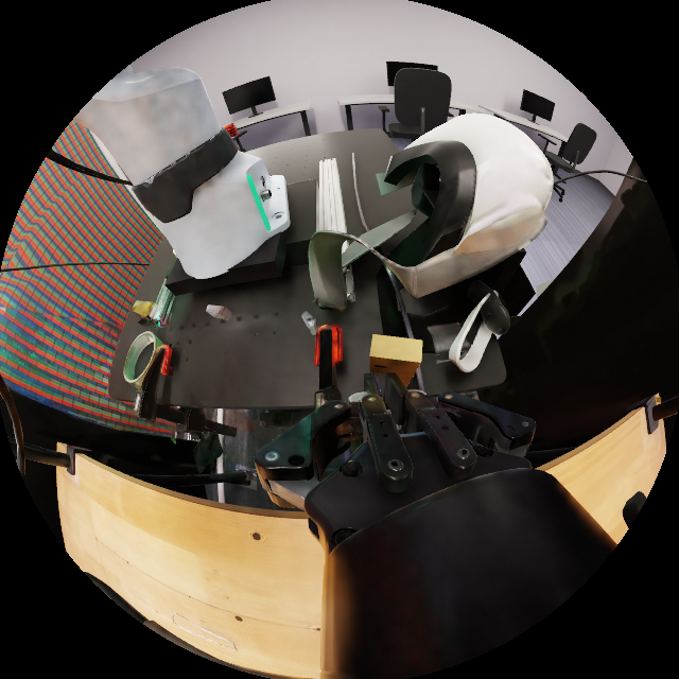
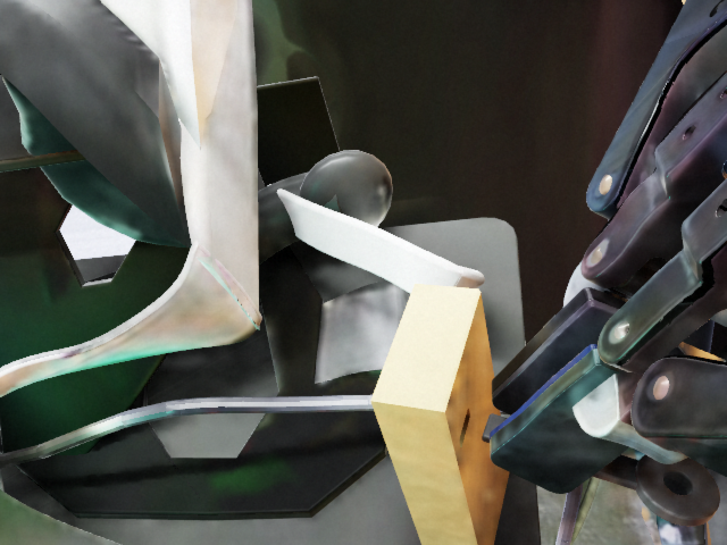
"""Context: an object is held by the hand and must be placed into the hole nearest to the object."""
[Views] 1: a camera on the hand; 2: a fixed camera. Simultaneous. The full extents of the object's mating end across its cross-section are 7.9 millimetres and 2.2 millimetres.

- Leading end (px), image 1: (383, 373)
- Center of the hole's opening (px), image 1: (381, 366)
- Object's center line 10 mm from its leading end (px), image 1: (380, 386)
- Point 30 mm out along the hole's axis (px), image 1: (375, 405)
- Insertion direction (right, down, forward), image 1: [0.19, -0.89, 0.41]
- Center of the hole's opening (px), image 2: (464, 427)
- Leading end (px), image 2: (485, 426)
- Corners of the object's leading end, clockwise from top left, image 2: (489, 411), (488, 417), (480, 441), (482, 435)
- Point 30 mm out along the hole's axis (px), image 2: (597, 448)
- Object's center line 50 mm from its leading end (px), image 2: (705, 497)
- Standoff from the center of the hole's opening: 4 mm
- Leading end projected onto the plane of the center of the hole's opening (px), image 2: (467, 423)
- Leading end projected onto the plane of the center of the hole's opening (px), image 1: (383, 367)
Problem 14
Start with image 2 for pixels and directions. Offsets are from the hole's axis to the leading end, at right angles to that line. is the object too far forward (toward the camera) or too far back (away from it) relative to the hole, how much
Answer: too far back, 3 mm
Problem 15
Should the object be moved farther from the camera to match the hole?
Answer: No
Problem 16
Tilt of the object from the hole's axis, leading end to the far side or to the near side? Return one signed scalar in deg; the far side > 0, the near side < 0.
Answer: -10
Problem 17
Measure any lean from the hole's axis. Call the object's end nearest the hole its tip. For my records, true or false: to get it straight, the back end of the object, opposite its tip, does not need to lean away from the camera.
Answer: True
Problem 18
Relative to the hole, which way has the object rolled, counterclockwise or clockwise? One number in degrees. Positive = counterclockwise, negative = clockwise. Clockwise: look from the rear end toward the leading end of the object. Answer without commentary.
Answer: -9
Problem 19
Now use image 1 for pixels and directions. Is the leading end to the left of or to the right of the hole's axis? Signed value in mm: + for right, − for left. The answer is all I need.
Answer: 2
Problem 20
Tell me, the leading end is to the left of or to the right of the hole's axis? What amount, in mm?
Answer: Right, 2 mm
